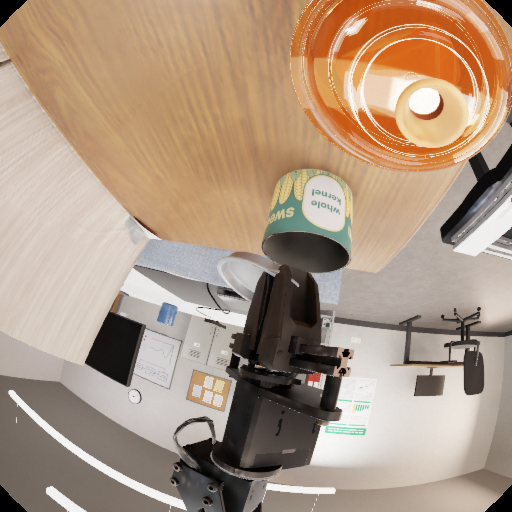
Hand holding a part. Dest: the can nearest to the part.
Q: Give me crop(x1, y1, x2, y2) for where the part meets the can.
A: crop(150, 170, 410, 430)
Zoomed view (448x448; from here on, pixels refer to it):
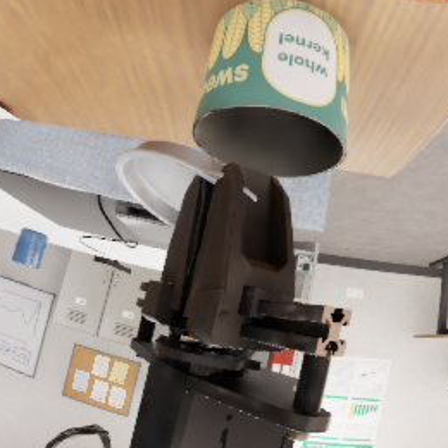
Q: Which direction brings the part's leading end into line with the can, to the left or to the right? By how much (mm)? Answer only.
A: 24.4 mm right
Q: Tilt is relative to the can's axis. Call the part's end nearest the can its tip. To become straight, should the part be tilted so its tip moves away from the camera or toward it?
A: It should be tilted so its tip moves toward the camera.
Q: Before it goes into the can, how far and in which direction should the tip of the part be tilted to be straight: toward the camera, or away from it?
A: 8° toward the camera
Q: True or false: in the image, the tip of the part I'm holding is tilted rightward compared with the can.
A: True
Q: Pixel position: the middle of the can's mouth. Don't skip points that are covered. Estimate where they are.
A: (268, 146)
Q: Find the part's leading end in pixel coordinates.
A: (198, 190)
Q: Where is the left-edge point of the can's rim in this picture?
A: (194, 132)
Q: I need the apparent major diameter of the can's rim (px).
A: 149
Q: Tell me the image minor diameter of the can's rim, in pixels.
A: 66
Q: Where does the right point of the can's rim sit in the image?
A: (340, 160)
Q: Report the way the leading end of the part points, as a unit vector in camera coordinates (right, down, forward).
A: [0.47, -0.76, 0.46]
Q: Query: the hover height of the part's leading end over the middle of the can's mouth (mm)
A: 24.3
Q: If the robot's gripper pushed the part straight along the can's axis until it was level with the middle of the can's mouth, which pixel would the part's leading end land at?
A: (210, 135)
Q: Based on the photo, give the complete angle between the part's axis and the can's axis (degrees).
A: 17
